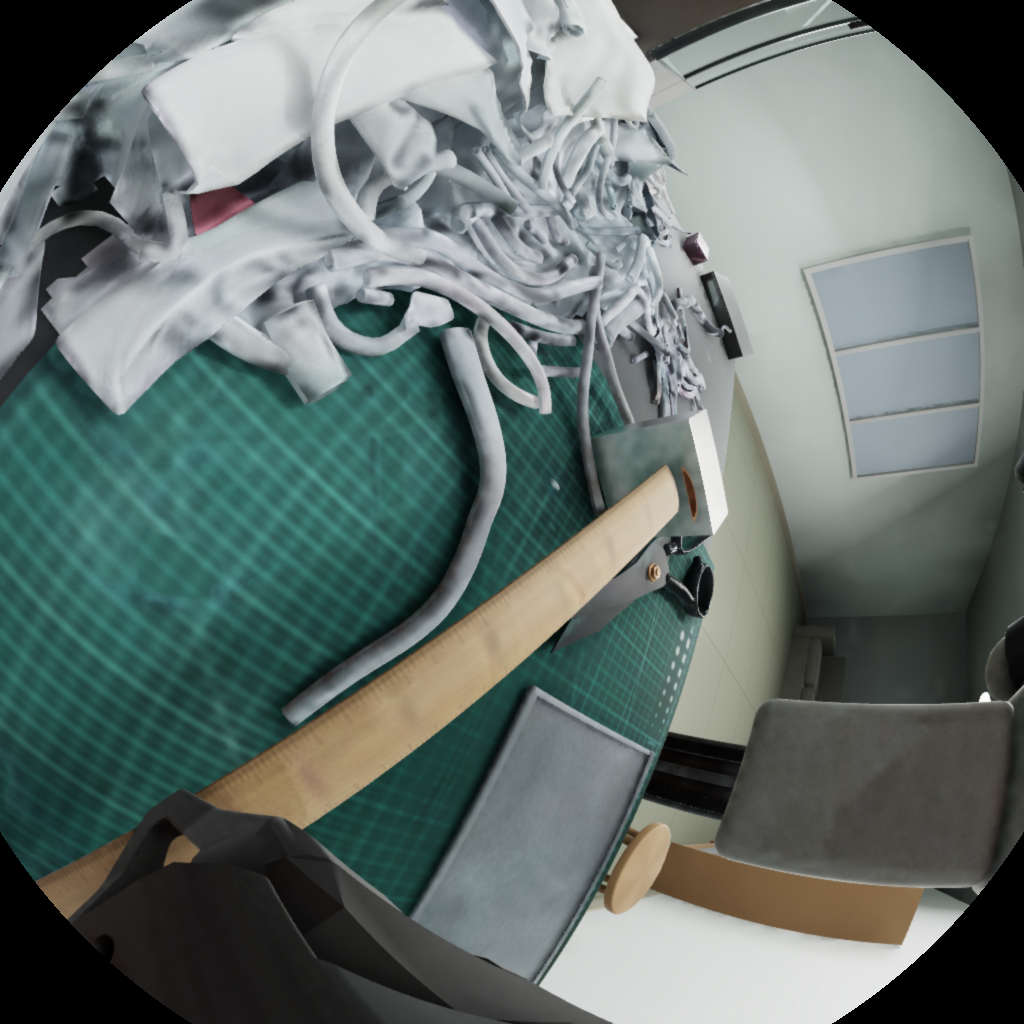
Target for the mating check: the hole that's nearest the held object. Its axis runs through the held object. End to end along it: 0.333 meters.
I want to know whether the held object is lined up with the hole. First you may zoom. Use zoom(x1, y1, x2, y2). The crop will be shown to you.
zoom(510, 390, 710, 590)
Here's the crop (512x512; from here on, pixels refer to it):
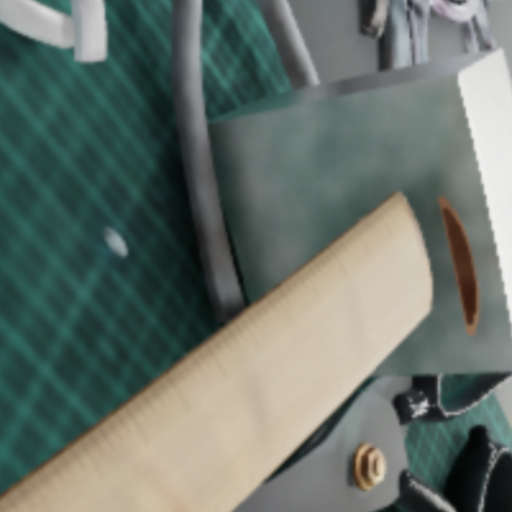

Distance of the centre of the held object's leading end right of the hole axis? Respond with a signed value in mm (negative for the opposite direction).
-5.5

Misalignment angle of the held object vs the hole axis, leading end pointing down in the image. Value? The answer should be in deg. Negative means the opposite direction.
-3

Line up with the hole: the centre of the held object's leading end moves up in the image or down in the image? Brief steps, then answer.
Leading end at (419, 251), hole at (464, 266)
Gap along the axis ≈ 18.5 mm
Pushed straight in, it lands at (448, 224)
Its miss has a component of 36.0 px up in the image
Scale that way ≈ 4.2 px/mm
Offset = 36.0 / 4.2 = 8.6 mm
Answer: down

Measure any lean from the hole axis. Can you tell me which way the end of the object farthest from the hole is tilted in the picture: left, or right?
Left

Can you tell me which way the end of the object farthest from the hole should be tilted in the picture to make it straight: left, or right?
Right

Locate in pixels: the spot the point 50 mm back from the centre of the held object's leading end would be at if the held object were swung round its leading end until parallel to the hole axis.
(311, 348)
